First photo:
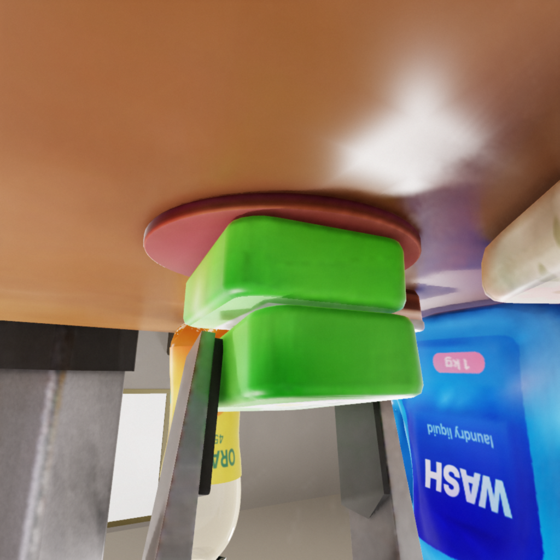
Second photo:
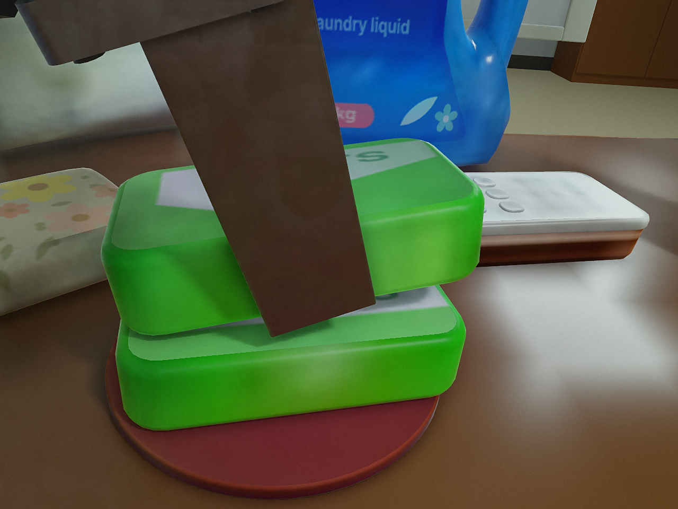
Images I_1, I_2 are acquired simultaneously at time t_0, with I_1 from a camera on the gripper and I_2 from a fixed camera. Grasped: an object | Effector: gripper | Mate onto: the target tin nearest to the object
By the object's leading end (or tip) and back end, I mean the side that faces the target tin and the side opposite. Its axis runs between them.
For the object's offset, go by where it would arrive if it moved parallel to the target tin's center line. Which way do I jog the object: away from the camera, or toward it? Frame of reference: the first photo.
toward

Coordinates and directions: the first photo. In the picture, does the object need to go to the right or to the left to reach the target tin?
It needs to go to the left.

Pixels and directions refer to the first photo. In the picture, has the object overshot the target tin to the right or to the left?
It has overshot to the right.

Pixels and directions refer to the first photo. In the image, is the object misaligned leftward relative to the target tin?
No

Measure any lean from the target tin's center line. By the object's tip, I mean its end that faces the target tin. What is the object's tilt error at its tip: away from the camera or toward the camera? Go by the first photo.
The tip is off by 7° away from the camera.

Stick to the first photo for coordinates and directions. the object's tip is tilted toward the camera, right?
no

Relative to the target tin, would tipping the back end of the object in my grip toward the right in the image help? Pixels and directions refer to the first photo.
No

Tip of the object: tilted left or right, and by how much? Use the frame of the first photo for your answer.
Left by 3°
